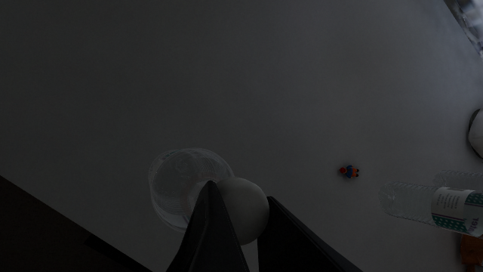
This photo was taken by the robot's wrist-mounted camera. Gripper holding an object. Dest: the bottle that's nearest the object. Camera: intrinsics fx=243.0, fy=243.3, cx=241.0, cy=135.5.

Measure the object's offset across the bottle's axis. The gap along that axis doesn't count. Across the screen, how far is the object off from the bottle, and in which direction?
2 mm to the right
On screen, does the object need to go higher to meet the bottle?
No
